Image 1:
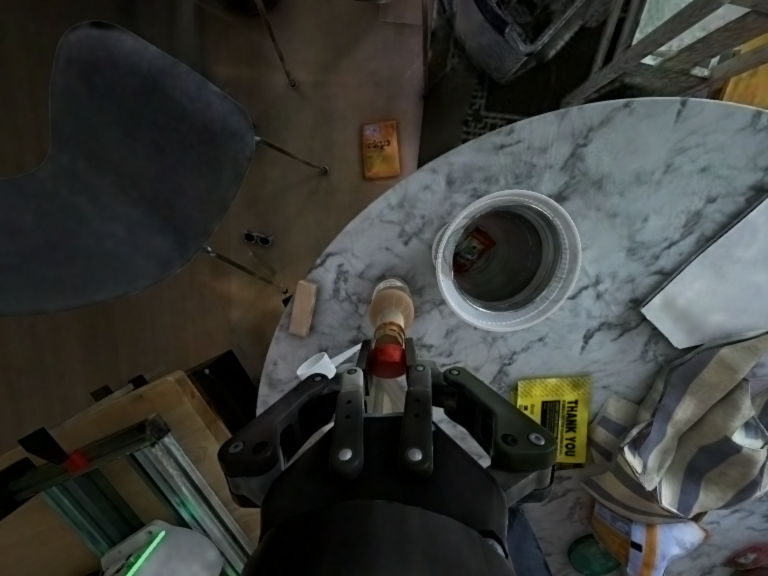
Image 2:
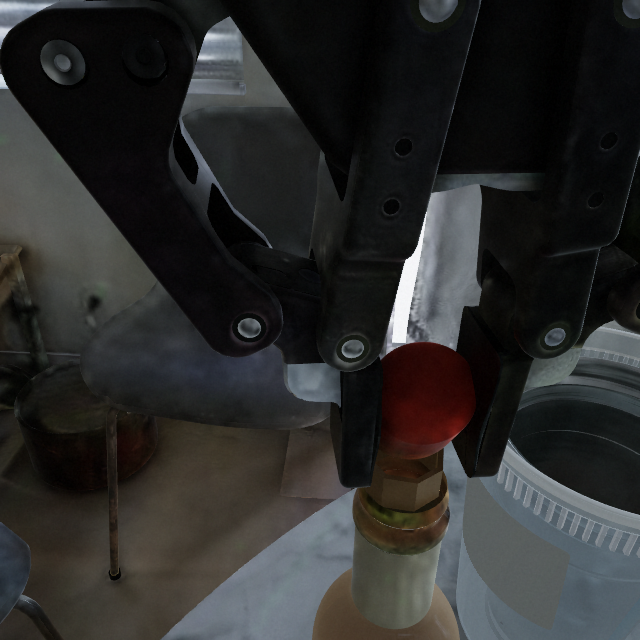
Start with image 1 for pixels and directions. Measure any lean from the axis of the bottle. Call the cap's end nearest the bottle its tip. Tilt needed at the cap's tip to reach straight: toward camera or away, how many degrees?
Away, 31°
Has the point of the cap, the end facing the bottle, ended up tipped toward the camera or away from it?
Toward the camera
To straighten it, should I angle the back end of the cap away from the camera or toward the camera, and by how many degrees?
Toward the camera, 31 degrees
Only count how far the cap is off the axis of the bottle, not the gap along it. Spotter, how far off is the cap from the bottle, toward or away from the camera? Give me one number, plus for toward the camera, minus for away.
+1 mm
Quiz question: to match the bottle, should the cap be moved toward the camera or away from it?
Away from it
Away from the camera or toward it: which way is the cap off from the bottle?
toward
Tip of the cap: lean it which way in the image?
Right
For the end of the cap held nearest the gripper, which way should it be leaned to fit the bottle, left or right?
left
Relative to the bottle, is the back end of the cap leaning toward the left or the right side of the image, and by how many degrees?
Toward the right side, 2 degrees
